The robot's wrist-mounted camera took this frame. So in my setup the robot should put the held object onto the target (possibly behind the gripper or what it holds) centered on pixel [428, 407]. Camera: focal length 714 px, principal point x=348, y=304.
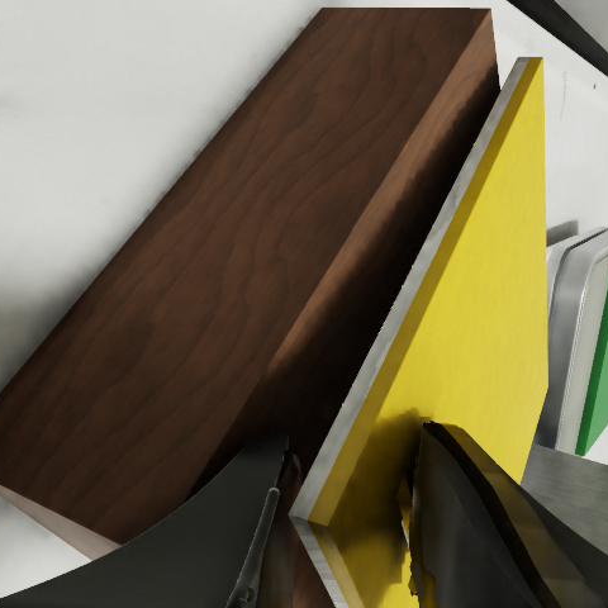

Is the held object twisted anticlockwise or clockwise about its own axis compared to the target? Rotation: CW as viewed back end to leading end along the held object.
clockwise
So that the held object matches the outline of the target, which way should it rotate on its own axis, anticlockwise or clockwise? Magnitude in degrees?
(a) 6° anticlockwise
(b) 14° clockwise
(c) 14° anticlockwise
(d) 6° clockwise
a
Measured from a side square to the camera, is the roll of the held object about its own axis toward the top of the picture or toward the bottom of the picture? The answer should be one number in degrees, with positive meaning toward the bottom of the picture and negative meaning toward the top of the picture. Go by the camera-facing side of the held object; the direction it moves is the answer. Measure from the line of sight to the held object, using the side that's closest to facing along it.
-34
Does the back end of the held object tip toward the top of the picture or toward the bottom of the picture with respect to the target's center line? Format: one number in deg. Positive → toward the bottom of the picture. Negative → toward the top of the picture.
-3
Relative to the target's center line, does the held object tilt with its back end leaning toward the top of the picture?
yes
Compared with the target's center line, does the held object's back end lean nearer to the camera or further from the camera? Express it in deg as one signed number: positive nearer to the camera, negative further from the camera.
-3
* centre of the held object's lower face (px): x=464, y=418
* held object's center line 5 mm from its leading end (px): x=485, y=423
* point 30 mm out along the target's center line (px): x=552, y=442
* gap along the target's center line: 9 mm
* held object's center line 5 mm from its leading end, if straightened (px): x=484, y=424
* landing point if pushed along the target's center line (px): x=429, y=408
